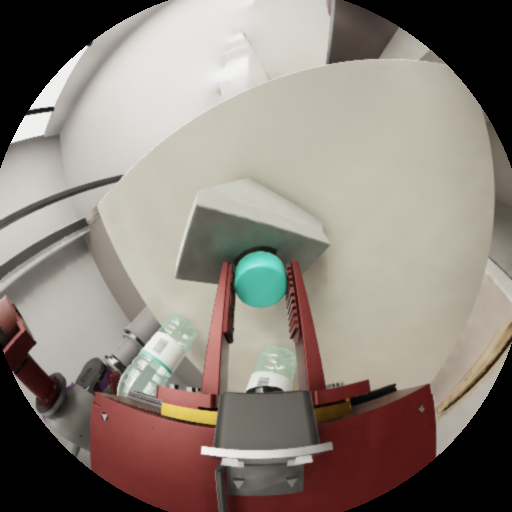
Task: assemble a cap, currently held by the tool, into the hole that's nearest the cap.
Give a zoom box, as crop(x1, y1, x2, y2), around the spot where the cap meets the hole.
crop(230, 210, 330, 310)
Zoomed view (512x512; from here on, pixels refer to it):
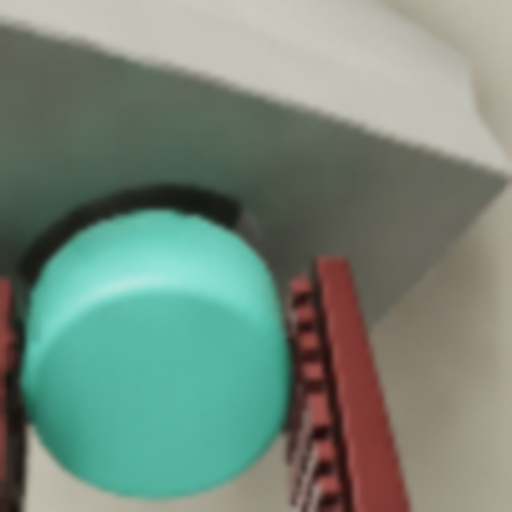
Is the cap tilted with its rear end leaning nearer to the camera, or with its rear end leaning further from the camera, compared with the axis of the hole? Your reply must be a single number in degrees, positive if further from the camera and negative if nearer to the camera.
-25
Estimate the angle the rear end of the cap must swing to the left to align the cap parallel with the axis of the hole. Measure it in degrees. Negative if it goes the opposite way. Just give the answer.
-7
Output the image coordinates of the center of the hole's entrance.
x=140, y=277
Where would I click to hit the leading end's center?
x=154, y=327
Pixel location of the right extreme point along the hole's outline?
x=263, y=241
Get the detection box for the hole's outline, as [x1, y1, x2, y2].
[13, 184, 263, 353]
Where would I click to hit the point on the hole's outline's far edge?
x=160, y=346
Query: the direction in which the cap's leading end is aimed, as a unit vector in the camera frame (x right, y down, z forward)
[-0.01, -0.42, 0.91]
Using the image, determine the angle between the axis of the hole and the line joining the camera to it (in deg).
52°
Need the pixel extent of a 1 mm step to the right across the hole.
7.3
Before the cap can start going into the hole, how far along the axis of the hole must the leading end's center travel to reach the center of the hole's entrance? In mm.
9.1 mm
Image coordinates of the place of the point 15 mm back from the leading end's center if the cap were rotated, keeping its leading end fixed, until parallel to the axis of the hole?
x=182, y=423
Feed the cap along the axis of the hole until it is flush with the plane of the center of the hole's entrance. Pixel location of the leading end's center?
x=139, y=275
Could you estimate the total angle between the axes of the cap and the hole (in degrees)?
26°
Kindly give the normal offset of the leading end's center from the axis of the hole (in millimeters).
0.5 mm
